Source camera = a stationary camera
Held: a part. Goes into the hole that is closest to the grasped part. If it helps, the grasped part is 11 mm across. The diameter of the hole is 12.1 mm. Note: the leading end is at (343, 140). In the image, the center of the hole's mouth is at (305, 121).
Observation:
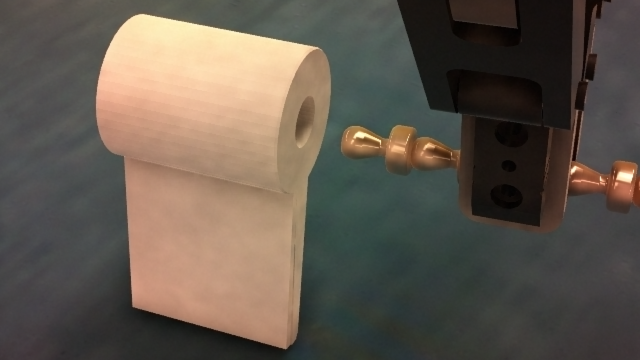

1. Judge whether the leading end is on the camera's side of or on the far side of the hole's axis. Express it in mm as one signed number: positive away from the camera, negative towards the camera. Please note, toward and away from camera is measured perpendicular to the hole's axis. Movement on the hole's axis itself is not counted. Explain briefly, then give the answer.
Leading end at (343, 140), hole at (305, 121)
Gap along the axis ≈ 9.8 mm
Pushed straight in, it lands at (303, 132)
Its miss has a component of 0.2 px away from the camera
Scale that way ≈ 1.36 px/mm
Offset = 0.2 / 1.36 = 0.1 mm
=> 0.1
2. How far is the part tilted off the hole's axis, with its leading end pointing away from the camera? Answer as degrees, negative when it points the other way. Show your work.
If it were straight, the part would be seen about 74° from end-on
It's seen about 76° from end-on
Its tail end leans 76 - 74 = 2° away from the camera, so its leading end points towards the camera
=> -2
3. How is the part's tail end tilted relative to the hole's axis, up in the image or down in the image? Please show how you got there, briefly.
Leading end at (343, 140)
50 mm back along its center line: (566, 178)
If it were straight, that would be at (564, 188)
The difference has a component of 10.4 px up in the image
At about 4.68 px/mm, that's 10.4 / 4.68 = 2.2 mm
Its tail end leans asin(2.2 / 50) = 3° that way, so its leading end points down in the image
=> up
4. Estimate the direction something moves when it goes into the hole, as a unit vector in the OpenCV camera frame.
[-0.93, -0.21, 0.29]
